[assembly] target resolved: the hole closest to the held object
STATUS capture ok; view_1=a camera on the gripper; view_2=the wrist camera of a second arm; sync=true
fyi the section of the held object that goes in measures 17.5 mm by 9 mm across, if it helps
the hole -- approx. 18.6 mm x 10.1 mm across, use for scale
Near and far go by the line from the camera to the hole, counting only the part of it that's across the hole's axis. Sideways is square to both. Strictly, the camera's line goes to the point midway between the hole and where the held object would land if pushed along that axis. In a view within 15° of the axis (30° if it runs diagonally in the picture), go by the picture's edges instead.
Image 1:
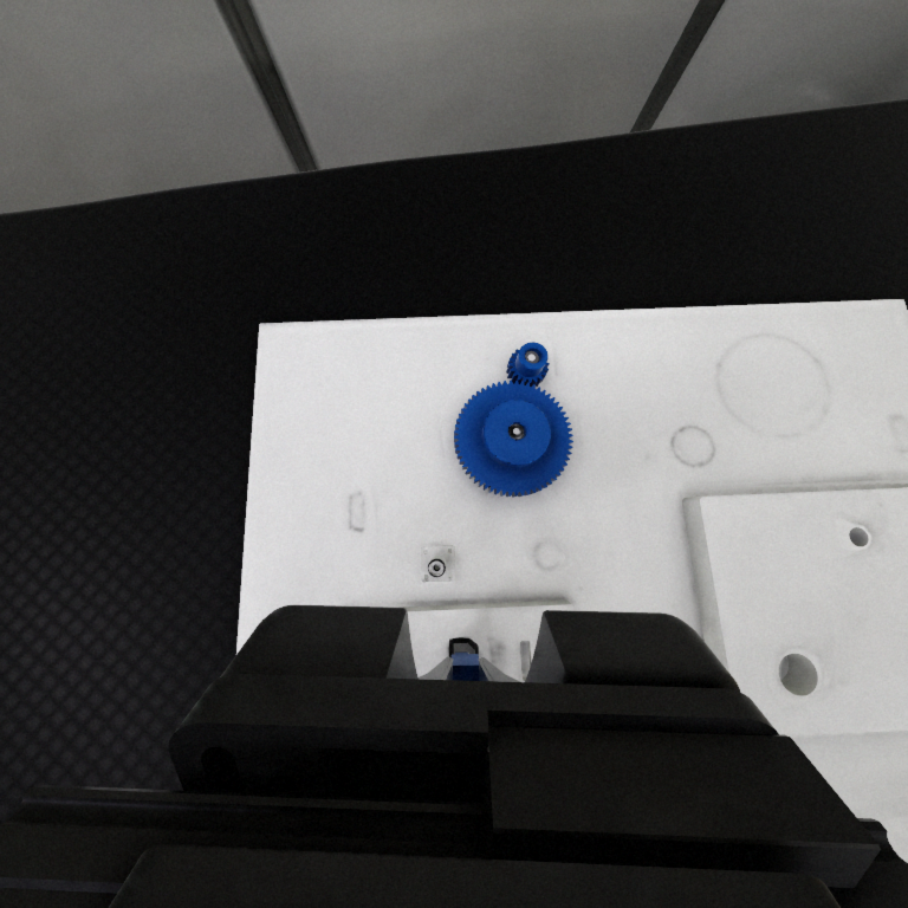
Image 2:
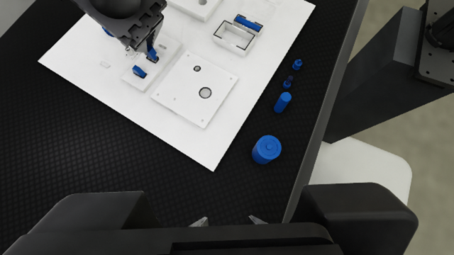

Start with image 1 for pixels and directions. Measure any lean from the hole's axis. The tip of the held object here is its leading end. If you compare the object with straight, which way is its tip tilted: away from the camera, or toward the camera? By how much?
Away from the camera, 5 degrees
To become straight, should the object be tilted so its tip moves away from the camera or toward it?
It should be tilted so its tip moves toward the camera.
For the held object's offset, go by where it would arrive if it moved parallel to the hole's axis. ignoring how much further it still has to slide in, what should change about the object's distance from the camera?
make it closer
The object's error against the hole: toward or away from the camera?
Away
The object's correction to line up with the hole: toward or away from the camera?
Toward
